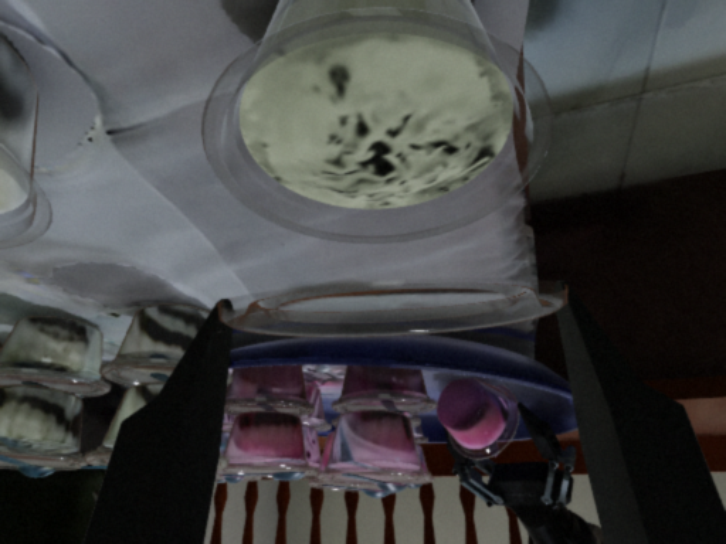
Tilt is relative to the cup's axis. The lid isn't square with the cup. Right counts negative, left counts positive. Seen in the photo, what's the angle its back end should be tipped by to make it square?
2°

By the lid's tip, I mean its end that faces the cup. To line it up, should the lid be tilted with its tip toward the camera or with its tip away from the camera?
Tilt it 27° with its tip away from the camera.

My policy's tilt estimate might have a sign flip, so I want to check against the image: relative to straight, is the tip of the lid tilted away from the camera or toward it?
The tip is tilted toward the camera.

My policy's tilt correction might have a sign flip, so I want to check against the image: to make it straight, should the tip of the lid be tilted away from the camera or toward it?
The tip should be tilted away from the camera.

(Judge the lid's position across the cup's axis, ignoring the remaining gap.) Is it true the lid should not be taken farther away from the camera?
Yes

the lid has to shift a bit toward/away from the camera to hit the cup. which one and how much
toward, 16.2 mm

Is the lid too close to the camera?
No.

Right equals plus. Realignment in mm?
-2.3 mm

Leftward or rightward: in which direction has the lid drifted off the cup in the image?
Rightward

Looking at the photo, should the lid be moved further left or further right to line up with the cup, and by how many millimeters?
Further left, 2.3 mm
